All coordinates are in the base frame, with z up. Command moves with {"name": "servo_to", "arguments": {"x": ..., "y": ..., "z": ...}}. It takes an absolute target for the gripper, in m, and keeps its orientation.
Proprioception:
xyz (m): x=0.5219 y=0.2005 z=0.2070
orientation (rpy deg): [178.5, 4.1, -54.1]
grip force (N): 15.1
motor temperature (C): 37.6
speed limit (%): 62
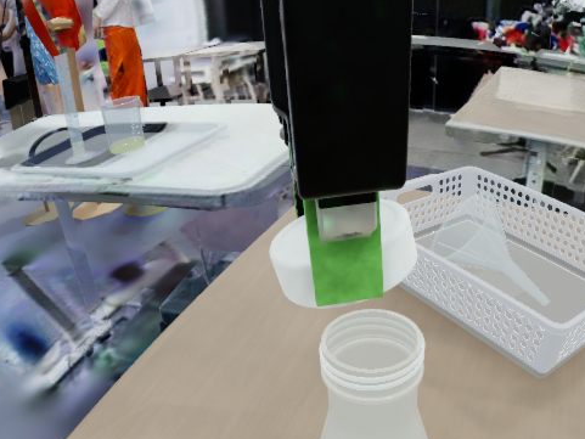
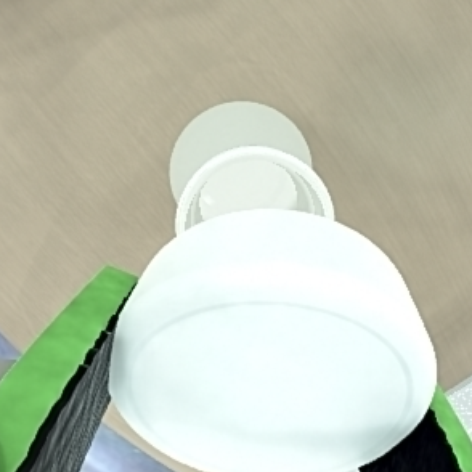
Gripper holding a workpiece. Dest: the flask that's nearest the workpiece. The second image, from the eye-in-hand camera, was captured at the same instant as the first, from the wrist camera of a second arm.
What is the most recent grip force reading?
15.1 N
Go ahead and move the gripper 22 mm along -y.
{"name": "servo_to", "arguments": {"x": 0.5219, "y": 0.1785, "z": 0.2070}}
